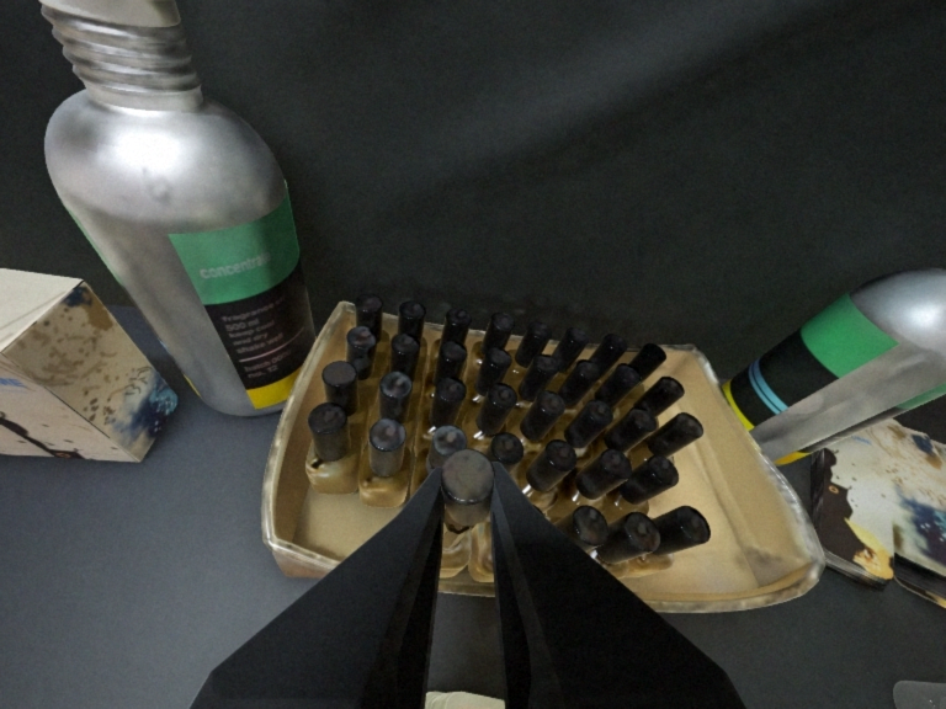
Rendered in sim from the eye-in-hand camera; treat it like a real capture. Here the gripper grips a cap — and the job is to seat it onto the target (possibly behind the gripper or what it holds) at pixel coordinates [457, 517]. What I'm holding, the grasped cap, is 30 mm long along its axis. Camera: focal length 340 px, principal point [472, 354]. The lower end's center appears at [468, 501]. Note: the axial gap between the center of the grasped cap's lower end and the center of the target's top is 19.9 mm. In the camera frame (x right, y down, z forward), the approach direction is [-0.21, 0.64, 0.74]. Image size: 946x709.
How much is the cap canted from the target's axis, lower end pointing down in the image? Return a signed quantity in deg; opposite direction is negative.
-4
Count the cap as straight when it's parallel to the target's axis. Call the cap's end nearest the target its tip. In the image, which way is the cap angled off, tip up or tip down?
Tip up
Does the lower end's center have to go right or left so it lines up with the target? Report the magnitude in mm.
left, 0.1 mm
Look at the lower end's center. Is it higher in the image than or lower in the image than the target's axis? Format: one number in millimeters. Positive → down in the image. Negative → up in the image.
0.0
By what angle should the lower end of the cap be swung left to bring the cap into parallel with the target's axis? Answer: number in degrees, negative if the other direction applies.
+12
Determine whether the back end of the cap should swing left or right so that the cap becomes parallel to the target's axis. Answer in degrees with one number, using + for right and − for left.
+12
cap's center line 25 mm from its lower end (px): [467, 479]
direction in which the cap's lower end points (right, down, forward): [0.00, 0.60, 0.80]
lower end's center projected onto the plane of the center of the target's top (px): [458, 517]
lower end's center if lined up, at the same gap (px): [468, 501]
